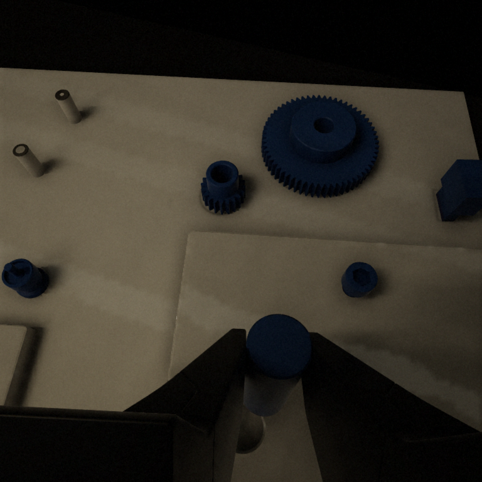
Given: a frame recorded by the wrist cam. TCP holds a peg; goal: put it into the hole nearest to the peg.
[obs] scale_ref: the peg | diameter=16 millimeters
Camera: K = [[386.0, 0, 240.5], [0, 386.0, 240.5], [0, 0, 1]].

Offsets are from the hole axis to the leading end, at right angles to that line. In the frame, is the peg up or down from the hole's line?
It's up from the line in the frame.
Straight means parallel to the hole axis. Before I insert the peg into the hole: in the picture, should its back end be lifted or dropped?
Dropped
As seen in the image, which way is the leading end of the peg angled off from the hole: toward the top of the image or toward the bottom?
bottom
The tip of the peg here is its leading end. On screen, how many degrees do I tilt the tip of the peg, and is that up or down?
9°, up
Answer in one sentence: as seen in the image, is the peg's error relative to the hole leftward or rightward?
Its error is rightward.
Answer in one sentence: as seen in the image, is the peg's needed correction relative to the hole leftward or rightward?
Its needed correction is leftward.
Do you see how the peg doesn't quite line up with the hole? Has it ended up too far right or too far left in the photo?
It's ended up too far right.
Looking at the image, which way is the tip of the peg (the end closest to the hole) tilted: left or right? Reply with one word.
left
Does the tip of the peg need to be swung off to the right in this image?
Yes.
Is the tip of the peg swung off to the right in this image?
No.
